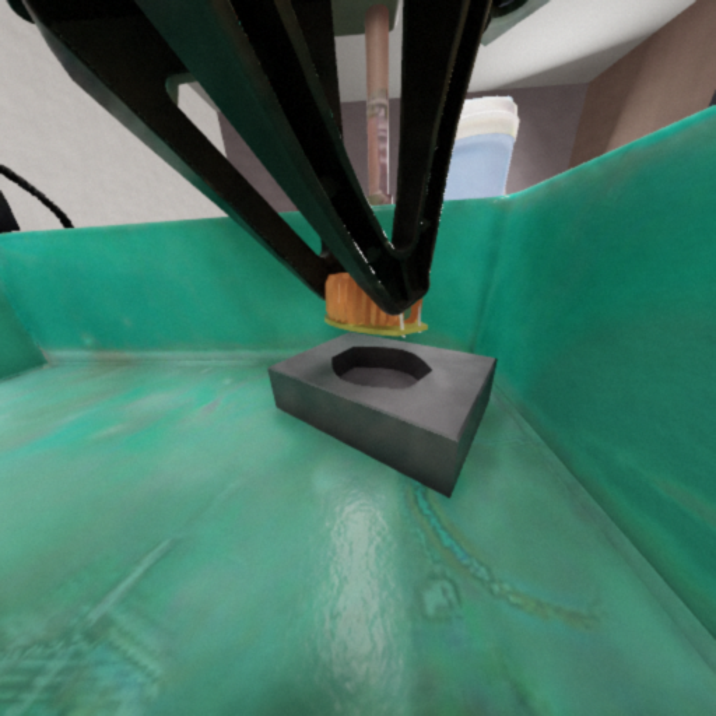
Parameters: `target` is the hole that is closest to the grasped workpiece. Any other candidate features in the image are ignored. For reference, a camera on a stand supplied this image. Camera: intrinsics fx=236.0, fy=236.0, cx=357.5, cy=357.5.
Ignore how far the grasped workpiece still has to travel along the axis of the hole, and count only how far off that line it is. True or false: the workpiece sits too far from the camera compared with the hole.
True
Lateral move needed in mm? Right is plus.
2.1 mm
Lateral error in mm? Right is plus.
-2.1 mm
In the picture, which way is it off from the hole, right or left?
left
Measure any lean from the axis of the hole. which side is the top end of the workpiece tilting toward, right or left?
right
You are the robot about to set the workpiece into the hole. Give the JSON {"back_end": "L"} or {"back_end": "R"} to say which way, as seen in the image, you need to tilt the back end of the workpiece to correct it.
{"back_end": "L"}
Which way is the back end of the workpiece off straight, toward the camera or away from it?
Away from the camera, by 5°.
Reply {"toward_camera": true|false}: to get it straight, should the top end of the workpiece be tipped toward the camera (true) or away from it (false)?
{"toward_camera": true}
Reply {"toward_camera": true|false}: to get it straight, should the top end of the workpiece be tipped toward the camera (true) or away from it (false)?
{"toward_camera": true}
